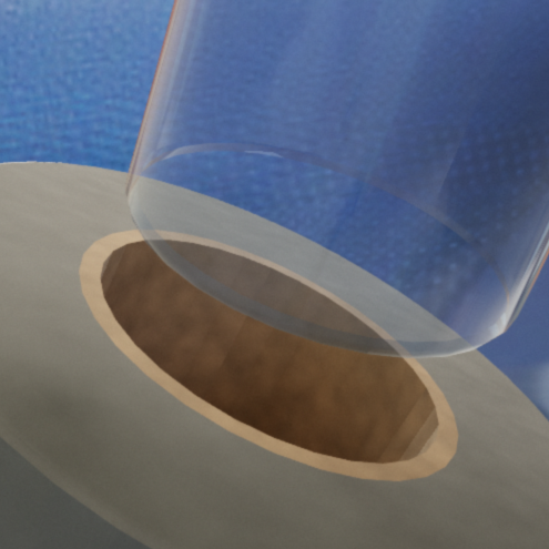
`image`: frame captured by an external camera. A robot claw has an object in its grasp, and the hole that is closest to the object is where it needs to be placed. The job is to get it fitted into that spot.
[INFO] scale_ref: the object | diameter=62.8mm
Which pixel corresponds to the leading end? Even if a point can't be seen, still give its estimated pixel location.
[319, 237]
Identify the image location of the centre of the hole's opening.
[273, 336]
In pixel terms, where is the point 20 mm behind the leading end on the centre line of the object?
[364, 118]
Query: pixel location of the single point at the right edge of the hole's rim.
[438, 425]
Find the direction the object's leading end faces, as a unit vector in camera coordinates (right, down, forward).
[-0.24, 0.81, 0.54]
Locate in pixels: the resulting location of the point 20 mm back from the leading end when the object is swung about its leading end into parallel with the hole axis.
[382, 121]
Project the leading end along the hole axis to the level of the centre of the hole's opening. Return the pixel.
[260, 345]
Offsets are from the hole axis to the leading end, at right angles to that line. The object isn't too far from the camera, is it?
No, it isn't.
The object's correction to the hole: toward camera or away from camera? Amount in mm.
Away from camera, 6.1 mm.
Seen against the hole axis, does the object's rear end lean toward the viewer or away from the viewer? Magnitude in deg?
8.6 degrees toward
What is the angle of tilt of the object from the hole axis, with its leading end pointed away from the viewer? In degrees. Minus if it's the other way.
8.6
